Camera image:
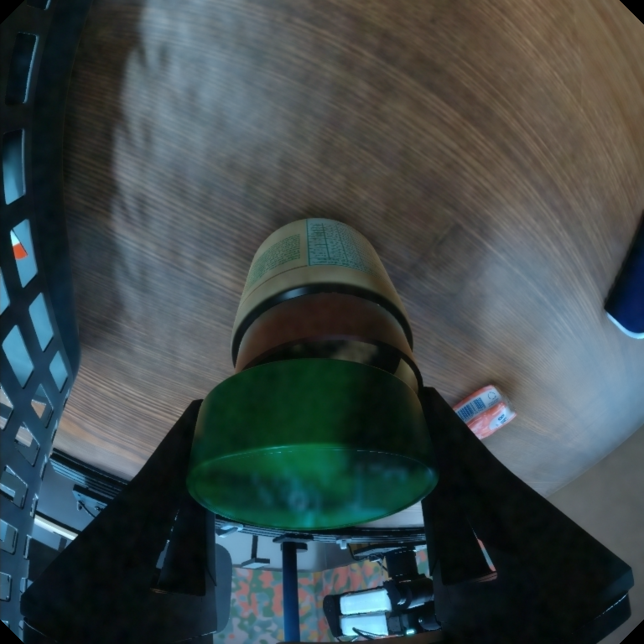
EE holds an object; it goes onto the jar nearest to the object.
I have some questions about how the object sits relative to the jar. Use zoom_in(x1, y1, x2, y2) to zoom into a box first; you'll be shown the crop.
zoom_in(120, 210, 520, 610)
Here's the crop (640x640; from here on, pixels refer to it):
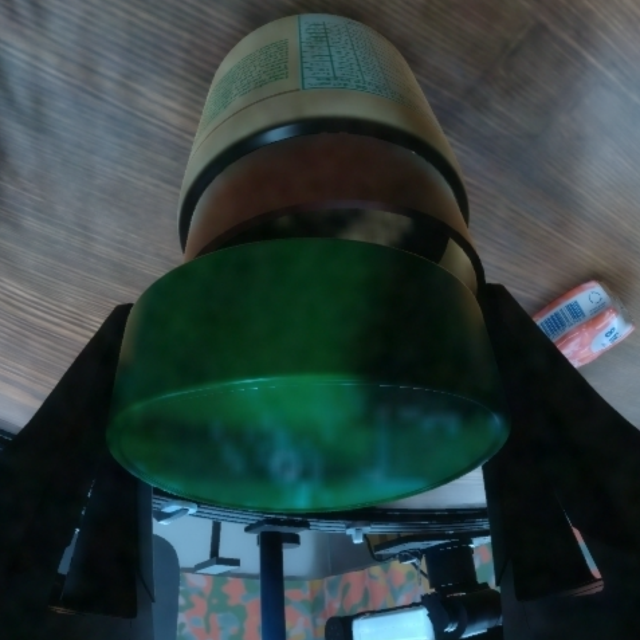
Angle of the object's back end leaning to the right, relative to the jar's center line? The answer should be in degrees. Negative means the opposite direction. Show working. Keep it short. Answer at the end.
Leading end at [305, 363]
20 mm back along its center line: [310, 465]
If it were straight, that would be at [311, 464]
The difference has a component of 1.2 px to the left
At about 6.22 px/mm, that's 1.2 / 6.22 = 0.2 mm
Its back end leans asin(0.2 / 20) = 1° that way, so its leading end points to the right
=> -1
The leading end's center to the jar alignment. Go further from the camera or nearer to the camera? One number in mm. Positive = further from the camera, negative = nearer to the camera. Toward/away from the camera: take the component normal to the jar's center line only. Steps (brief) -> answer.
Leading end at [305, 363], jar at [332, 320]
Gap along the axis ≈ 7.4 mm
Pushed straight on, it lands at [304, 331]
Its miss has a component of 8.8 px further from the camera
Scale that way ≈ 3.0 px/mm
Offset = 8.8 / 3.0 = 2.9 mm
=> -2.9
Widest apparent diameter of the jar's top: 312 px
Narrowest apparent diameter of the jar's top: 188 px
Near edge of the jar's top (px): [328, 199]
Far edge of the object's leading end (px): [314, 430]
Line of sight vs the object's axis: 59°
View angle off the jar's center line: 54°
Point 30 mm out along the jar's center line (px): [348, 471]
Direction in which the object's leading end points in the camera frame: [-0.06, -0.61, 0.79]
